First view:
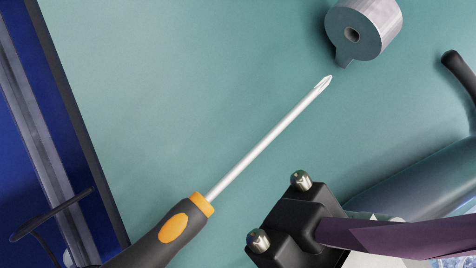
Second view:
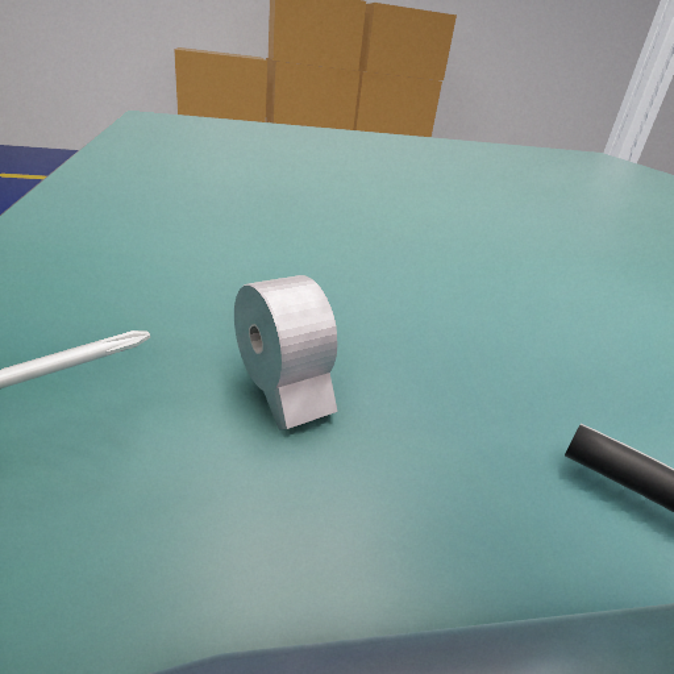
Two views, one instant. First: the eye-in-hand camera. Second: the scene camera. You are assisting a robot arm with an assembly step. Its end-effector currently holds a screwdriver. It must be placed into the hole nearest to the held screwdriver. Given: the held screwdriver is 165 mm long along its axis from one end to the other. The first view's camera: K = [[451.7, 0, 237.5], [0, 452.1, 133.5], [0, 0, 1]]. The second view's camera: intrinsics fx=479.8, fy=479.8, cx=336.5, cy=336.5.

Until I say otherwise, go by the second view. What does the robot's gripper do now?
Swing the screwdriver's tail end 6 degrees up in the image and 4 degrees closer to the camera, pivoting on its leading end. Shift the screwdriver 7 mm down in the image and 6 mm farther from the camera. Then guide it straight in.
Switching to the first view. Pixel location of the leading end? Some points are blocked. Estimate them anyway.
(331, 75)
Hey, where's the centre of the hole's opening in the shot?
(351, 34)
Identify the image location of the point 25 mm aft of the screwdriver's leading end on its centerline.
(294, 112)
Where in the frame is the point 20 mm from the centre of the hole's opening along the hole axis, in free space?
(328, 60)
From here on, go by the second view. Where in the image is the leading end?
(149, 334)
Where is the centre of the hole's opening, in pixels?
(255, 339)
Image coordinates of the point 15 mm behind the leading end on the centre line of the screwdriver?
(86, 353)
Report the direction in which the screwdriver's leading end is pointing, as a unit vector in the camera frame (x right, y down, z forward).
[0.83, -0.31, 0.46]
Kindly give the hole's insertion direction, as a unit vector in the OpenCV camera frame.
[0.83, -0.21, 0.52]
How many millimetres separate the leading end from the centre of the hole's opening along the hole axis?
30 mm
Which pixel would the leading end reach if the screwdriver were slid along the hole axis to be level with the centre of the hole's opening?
(258, 312)
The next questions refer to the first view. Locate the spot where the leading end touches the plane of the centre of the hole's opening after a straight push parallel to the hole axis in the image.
(367, 34)
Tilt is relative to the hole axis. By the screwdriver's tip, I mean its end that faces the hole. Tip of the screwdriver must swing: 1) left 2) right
1
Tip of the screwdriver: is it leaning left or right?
Right.
